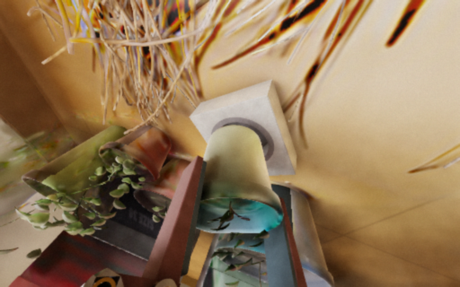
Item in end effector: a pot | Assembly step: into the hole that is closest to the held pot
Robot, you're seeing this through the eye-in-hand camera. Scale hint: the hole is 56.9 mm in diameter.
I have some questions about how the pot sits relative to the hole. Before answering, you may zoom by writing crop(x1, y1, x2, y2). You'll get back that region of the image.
crop(100, 47, 340, 287)
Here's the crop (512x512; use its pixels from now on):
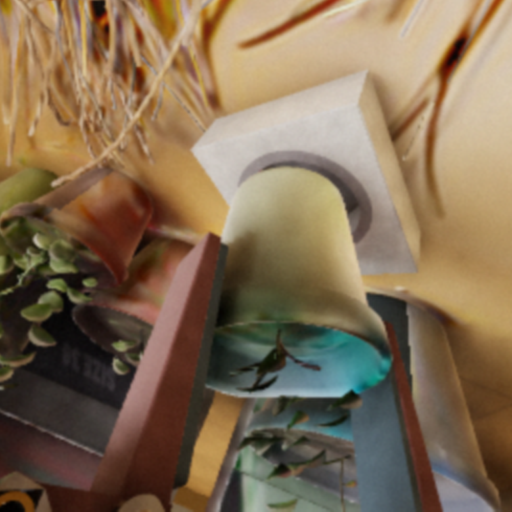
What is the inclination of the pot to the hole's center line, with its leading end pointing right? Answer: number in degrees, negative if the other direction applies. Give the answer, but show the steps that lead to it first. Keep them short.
Leading end at (287, 206)
50 mm back along its center line: (284, 305)
If it were straight, that would be at (249, 298)
The difference has a component of 35.5 px right
At about 2.78 px/mm, that's 35.5 / 2.78 = 12.8 mm
Its back end leans asin(12.8 / 50) = 15° that way, so its leading end points left
Answer: -15
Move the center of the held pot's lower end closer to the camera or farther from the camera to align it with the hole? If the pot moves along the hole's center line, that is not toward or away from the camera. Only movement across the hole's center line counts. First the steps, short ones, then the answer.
Leading end at (287, 206), hole at (301, 207)
Gap along the axis ≈ 12.6 mm
Pushed straight in, it lands at (295, 188)
Its miss has a component of 15.3 px closer to the camera
Scale that way ≈ 1.45 px/mm
Offset = 15.3 / 1.45 = 10.6 mm
Answer: farther
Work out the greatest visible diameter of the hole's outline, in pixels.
115 px
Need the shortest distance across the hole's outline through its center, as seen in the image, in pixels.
80 px
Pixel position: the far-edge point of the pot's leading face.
(276, 239)
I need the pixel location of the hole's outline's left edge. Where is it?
(248, 186)
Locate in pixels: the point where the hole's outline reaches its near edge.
(319, 166)
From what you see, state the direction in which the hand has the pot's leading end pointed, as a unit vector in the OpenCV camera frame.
[0.04, -0.71, 0.70]
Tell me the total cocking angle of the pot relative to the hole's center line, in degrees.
15°
